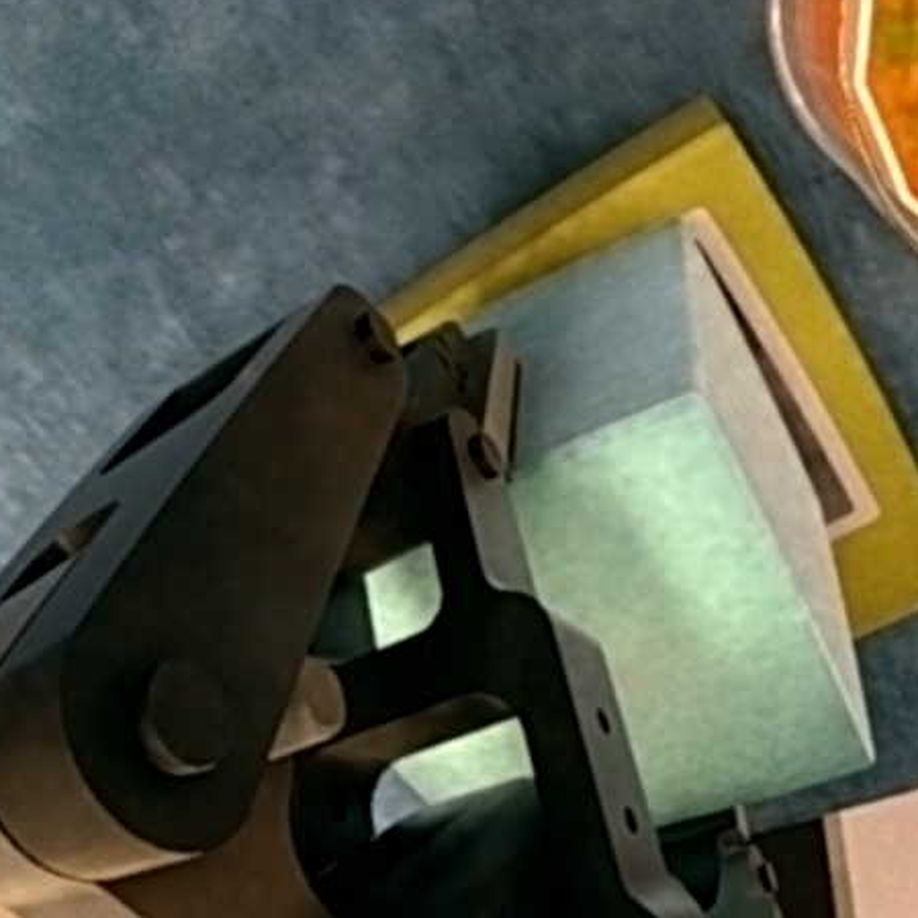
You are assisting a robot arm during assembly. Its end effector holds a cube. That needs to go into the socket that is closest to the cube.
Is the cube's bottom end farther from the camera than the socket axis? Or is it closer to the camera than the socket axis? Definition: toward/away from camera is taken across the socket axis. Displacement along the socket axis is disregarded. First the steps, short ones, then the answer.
Leading end at [596, 437], socket at [629, 465]
Gap along the axis ≈ 1.6 mm
Pushed straight in, it lands at [596, 433]
Its miss has a component of 31.1 px closer to the camera
Scale that way ≈ 4.14 px/mm
Offset = 31.1 / 4.14 = 7.5 mm
Answer: Closer

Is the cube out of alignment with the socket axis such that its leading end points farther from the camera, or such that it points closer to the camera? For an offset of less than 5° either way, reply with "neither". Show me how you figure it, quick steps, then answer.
If it were straight, the cube would be seen about 30° from end-on
It's seen about 31° from end-on
Its rear end leans 31 - 30 = 1° farther from the camera, so its leading end points closer to the camera
Answer: neither

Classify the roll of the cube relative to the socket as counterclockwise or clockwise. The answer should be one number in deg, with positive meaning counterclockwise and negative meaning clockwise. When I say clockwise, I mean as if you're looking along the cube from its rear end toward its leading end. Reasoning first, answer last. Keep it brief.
Across its leading end, its midline runs from [450, 501] to [758, 367]
Matched to the socket, that would run from [458, 512] to [750, 353]
So it's rolled about 5° clockwise
Answer: -5

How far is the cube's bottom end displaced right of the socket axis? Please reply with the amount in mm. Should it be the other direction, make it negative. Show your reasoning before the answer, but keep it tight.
Leading end at [596, 437], socket at [629, 465]
Gap along the axis ≈ 1.6 mm
Pushed straight in, it lands at [596, 433]
Its miss has a component of 34.4 px left
Scale that way ≈ 4.81 px/mm
Offset = 34.4 / 4.81 = 7.2 mm
Answer: -7.2

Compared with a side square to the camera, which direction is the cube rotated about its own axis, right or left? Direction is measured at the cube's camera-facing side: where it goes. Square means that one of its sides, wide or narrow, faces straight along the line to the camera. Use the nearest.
Left

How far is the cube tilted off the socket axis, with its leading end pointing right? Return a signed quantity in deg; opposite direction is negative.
+1

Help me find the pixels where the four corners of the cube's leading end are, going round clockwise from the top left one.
[357, 372], [678, 208], [819, 503], [530, 612]

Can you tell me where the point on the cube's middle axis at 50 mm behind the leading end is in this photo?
[582, 598]

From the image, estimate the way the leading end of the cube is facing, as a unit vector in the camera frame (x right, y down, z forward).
[0.13, -0.58, 0.81]

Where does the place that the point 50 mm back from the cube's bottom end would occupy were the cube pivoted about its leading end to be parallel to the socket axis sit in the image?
[586, 597]
